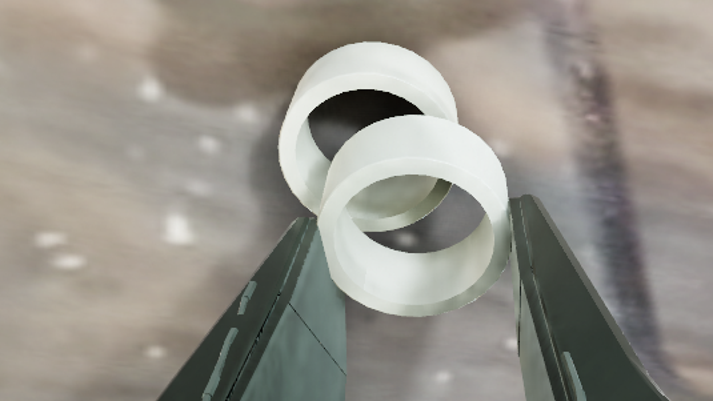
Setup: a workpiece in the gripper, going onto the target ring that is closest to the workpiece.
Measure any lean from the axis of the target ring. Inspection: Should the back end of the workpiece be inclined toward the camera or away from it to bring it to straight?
The back end should be inclined 3° toward the camera.
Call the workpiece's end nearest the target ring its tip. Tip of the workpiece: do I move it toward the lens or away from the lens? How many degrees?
Away from the lens, 3°
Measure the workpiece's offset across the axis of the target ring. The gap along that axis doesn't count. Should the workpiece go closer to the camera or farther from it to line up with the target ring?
Closer
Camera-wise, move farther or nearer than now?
Nearer
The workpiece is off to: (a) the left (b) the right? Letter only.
b
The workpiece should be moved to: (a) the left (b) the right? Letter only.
a
